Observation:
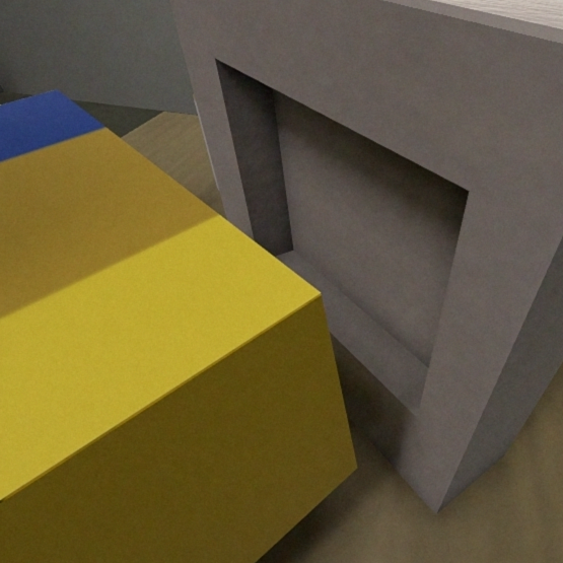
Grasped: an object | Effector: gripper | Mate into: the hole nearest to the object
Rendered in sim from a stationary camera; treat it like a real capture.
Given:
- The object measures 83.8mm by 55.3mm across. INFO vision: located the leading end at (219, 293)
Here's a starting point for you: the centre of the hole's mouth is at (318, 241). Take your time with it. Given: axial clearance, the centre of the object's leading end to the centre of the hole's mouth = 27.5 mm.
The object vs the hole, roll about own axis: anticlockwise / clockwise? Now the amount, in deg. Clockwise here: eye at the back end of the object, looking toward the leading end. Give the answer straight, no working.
Clockwise, 2°
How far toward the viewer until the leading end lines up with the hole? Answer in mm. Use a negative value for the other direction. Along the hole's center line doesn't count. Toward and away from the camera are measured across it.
-1
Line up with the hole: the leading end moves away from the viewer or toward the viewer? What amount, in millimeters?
Away, 1 mm
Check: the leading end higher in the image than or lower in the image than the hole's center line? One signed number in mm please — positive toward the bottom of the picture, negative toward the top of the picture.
4
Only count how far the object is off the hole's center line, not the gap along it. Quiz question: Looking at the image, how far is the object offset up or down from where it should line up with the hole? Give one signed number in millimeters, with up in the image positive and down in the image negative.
-4 mm
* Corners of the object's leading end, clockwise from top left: (56, 89), (321, 293), (357, 467), (183, 294)
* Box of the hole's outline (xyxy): [214, 57, 469, 417]
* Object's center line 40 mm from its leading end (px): (21, 406)
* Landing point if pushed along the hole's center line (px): (324, 256)
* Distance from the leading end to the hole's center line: 4 mm
